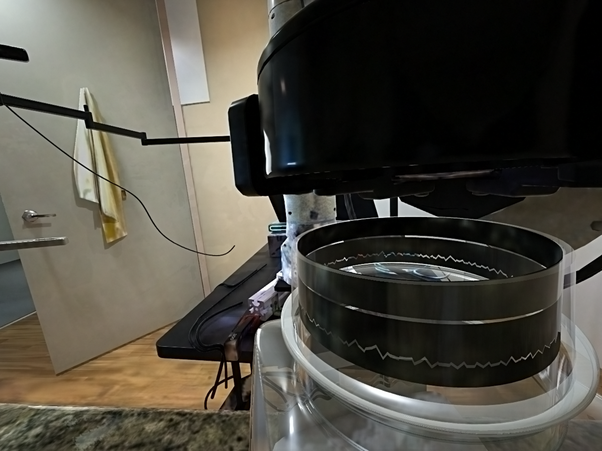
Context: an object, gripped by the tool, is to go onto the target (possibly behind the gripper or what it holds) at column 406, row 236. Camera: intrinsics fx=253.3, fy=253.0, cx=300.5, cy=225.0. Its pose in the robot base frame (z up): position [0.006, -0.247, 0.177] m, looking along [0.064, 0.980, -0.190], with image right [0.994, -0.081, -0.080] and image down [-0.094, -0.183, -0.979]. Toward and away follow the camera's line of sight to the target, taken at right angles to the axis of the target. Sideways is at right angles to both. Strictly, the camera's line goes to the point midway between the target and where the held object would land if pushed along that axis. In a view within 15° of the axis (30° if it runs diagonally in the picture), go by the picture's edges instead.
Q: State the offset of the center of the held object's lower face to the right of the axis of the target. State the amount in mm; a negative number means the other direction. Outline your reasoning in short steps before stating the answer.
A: Bottom at (400, 172), target at (406, 236)
Gap along the axis ≈ 13.1 mm
Pushed straight on, it lands at (401, 235)
Its miss has a component of 5.1 px to the left
Scale that way ≈ 5.13 px/mm
Offset = 5.1 / 5.13 = 1.0 mm
So: -1.0

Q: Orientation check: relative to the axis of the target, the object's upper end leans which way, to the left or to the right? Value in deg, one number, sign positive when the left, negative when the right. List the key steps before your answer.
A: Bottom at (400, 172)
10 mm back along its center line: (401, 120)
If it were straight, that would be at (400, 120)
The difference has a component of 0.9 px to the right
At about 5.58 px/mm, that's 0.9 / 5.58 = 0.2 mm
Its upper end leans asin(0.2 / 10) = 1° that way, so its bottom points to the left
So: -1

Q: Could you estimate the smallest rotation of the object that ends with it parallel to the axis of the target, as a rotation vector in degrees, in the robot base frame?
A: [2, -2, 0]

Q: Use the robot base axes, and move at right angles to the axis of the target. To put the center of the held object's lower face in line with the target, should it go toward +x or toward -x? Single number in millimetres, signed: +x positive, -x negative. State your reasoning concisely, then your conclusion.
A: Move to the right ≈ 1.0 mm, along [0.90, -0.44, 0.00]
Move away from the viewer ≈ -0.1 mm, along [0.44, 0.90, 0.00]
x: 1.0 × 0.9 + -0.1 × 0.44 = 0.9 mm
So: +0.9

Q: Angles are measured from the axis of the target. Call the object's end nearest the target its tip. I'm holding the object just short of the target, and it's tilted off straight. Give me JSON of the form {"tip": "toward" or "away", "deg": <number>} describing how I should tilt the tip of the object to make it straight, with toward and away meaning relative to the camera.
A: {"tip": "away", "deg": 2}

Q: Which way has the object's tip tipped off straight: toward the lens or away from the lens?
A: Toward the lens, by 2°.

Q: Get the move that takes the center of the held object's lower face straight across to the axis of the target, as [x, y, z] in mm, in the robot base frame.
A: [0.8, -0.5, 0.0]

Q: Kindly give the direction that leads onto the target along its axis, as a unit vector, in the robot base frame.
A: [0.00, 0.00, -1.00]
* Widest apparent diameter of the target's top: 287 px
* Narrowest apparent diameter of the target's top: 70 px
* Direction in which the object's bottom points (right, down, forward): [0.05, 0.99, 0.16]
